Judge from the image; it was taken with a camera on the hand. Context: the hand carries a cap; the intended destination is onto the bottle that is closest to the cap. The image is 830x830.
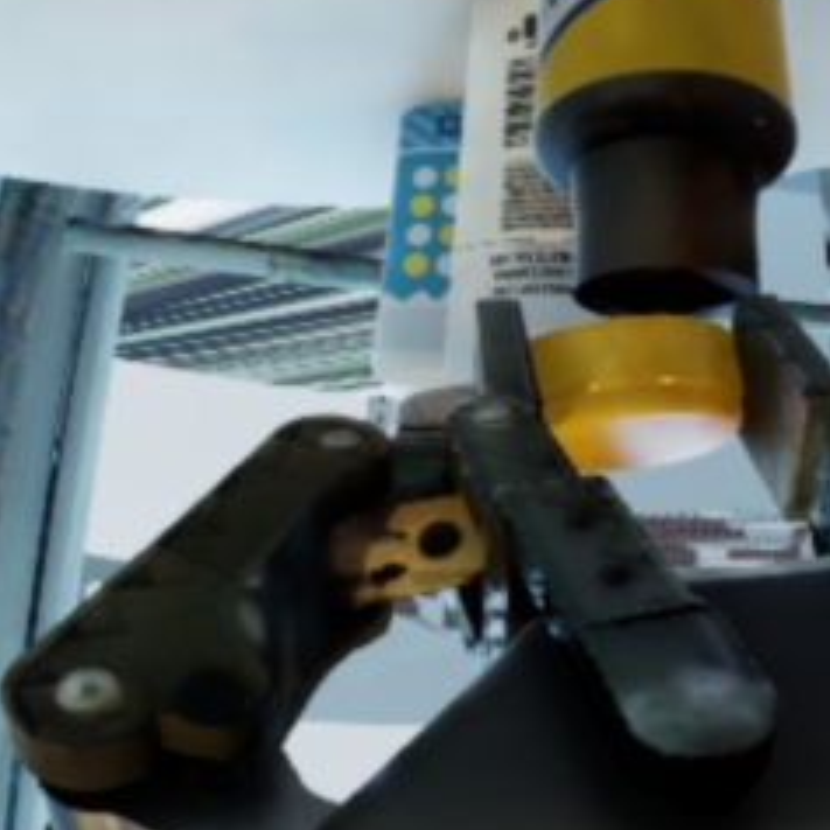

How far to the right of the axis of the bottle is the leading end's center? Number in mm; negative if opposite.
-8
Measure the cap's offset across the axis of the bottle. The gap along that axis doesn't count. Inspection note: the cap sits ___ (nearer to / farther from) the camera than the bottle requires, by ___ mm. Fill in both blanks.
Farther from, 5 mm
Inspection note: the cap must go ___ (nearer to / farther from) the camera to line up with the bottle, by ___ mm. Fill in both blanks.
Nearer to, 5 mm
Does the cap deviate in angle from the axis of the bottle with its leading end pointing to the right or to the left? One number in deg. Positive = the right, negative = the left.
-8
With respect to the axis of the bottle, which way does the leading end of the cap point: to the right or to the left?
left
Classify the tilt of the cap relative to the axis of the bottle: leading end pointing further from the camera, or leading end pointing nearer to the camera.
further
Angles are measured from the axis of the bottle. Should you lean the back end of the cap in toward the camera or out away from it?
away
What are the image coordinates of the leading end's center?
[619, 359]
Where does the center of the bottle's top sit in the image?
[666, 297]
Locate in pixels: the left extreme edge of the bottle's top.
[571, 296]
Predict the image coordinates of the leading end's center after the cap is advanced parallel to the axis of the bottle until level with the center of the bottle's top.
[620, 305]
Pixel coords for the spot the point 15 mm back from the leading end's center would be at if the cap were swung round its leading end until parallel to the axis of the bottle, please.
[615, 446]
